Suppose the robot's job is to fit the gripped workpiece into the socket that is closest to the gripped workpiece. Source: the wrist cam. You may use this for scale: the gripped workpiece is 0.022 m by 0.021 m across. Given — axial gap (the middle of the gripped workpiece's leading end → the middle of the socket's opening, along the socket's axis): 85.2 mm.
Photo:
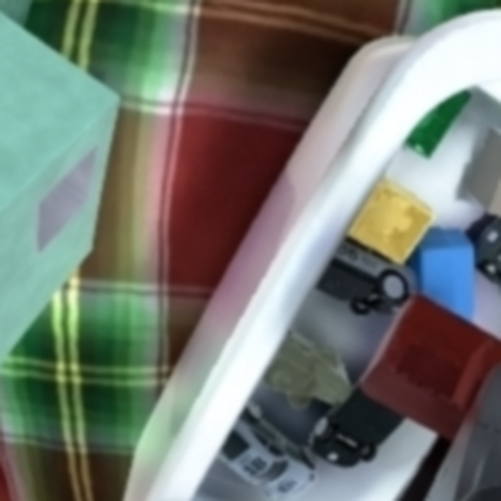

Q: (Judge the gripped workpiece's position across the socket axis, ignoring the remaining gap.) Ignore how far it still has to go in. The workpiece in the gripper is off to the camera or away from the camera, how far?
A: To the camera, 3.4 mm.
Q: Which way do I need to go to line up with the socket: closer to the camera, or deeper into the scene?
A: Deeper into the scene.
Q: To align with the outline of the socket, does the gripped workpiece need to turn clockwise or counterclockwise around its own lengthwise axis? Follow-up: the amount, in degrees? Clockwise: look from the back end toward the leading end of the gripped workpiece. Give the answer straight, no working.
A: 10 deg clockwise
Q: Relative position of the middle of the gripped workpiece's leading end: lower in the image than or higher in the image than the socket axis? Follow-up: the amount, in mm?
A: 12.5 mm higher
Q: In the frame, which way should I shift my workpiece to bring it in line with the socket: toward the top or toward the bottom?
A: bottom
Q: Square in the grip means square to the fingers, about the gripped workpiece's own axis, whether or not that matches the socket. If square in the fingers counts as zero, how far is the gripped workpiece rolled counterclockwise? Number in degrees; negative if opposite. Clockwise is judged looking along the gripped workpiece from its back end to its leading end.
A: +23
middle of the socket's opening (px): (65, 201)
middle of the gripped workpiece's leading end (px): (383, 341)
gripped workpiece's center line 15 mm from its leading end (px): (437, 371)
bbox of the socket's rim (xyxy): [36, 144, 97, 256]
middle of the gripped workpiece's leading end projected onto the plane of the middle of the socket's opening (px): (89, 155)
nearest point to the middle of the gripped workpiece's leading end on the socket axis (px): (357, 384)
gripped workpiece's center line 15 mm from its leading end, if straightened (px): (436, 370)
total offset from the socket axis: 12.9 mm
